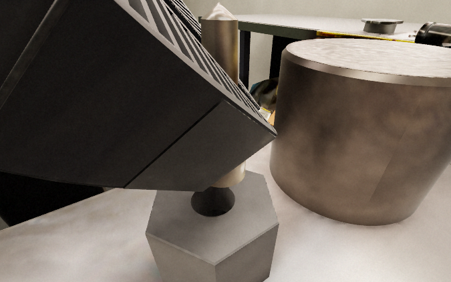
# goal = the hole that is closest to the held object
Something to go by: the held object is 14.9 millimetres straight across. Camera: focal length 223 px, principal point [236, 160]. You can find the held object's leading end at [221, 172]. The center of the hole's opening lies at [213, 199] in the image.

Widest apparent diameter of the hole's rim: 45 px
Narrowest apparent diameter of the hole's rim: 32 px
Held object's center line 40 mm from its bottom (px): [219, 28]
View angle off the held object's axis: 51.9°
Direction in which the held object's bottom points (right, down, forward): [-0.02, 0.82, 0.57]
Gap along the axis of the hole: 1.3 cm
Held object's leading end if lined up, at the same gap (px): [211, 171]
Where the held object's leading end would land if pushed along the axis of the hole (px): [222, 199]

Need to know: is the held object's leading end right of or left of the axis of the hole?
Right

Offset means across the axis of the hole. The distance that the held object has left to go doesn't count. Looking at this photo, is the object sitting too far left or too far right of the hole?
It's sitting too far right.
